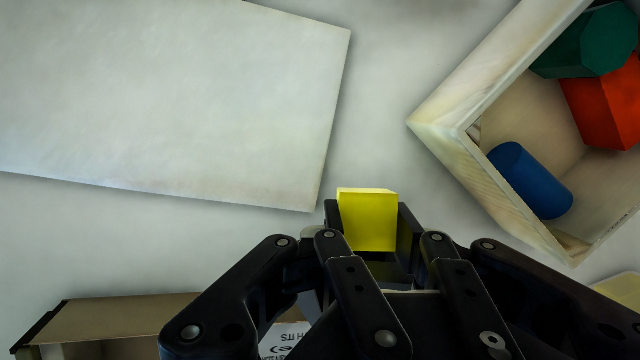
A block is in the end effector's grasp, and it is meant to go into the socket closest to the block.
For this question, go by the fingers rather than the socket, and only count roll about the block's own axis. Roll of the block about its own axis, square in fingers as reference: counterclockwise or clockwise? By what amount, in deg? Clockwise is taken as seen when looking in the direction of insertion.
3.6° clockwise
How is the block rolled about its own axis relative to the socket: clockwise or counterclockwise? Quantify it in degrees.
2.0° counterclockwise
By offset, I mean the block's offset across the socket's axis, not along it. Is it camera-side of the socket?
Yes.
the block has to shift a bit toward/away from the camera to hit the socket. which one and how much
away, 10.7 mm
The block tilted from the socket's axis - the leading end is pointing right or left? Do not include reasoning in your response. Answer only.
right
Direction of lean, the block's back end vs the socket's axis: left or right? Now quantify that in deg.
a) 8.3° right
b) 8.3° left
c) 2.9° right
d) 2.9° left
d
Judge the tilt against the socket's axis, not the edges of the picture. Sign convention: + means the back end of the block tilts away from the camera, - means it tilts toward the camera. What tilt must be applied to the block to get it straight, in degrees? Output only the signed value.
-11.6
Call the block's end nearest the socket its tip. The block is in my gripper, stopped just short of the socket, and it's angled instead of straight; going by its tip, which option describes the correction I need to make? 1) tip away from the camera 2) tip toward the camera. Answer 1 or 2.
1
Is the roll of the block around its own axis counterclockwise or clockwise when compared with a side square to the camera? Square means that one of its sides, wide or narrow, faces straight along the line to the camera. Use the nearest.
counterclockwise
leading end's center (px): (363, 243)
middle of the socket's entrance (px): (363, 246)
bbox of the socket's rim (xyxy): [334, 232, 397, 263]
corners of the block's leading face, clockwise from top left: (335, 236), (384, 237), (396, 252), (337, 250)
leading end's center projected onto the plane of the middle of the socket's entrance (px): (362, 254)
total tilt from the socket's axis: 12.0°
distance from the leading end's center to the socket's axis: 10.7 mm
